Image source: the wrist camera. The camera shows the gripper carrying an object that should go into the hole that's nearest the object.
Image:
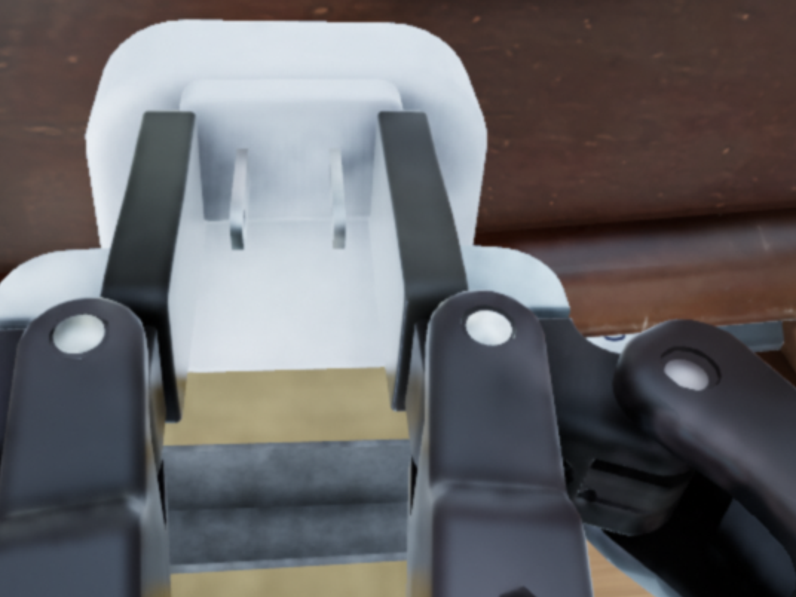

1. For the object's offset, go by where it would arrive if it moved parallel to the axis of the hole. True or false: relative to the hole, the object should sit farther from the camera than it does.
False

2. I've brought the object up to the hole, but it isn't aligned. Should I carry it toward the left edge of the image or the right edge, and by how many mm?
The right edge, 2.1 mm

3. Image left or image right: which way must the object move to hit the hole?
Image right

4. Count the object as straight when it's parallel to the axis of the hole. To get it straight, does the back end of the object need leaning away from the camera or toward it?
Away from the camera

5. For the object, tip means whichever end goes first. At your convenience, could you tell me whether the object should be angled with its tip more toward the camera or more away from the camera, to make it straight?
Toward
